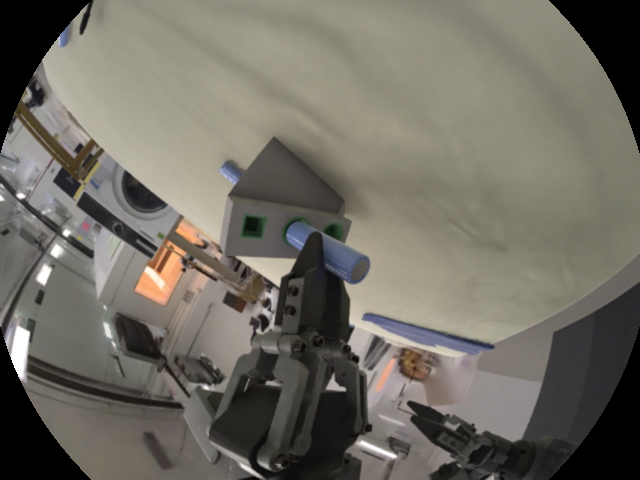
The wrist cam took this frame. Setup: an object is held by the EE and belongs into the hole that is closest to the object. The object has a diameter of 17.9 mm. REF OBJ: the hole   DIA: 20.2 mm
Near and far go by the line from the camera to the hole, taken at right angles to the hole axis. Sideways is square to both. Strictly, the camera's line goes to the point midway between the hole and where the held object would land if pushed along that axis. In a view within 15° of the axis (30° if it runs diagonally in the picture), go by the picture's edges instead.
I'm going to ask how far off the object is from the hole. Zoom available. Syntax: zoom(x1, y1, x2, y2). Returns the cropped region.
zoom(260, 180, 380, 300)
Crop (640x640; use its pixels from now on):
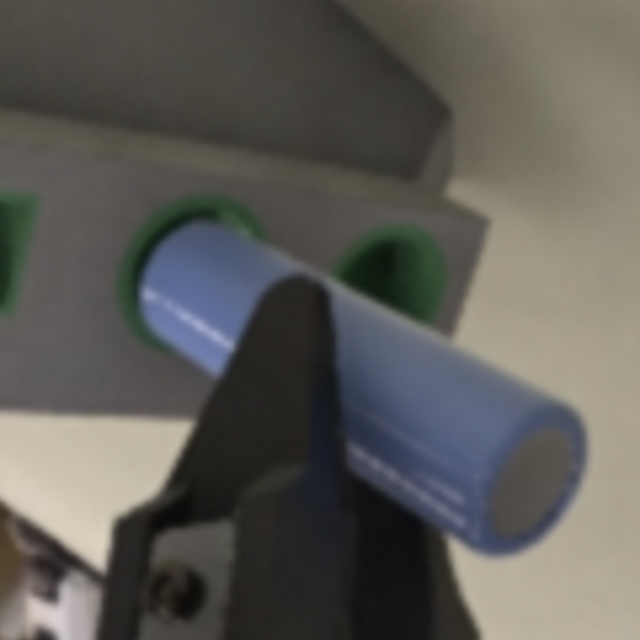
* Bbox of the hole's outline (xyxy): [132, 209, 256, 339]
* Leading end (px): x=192, y=281

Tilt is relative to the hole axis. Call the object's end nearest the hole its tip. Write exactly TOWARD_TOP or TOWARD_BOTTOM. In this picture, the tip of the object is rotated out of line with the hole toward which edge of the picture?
TOWARD_BOTTOM

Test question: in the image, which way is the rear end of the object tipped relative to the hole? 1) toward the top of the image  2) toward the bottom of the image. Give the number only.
1
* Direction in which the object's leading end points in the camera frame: [-0.60, -0.34, 0.72]
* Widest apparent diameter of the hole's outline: 139 px
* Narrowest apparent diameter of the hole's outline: 115 px

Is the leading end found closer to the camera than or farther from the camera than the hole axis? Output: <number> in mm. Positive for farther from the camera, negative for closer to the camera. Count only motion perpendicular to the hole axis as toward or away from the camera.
-4.4

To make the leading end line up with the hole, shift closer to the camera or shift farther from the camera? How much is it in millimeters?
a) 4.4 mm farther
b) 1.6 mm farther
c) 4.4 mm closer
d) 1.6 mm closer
a
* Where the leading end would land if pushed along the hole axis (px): x=172, y=264

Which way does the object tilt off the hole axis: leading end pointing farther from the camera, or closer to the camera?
Closer

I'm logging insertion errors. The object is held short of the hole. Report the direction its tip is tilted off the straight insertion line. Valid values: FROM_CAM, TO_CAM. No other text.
TO_CAM
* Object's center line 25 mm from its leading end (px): x=299, y=345
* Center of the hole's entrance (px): x=195, y=275
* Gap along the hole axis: 6.8 mm
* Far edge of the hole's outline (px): x=239, y=311
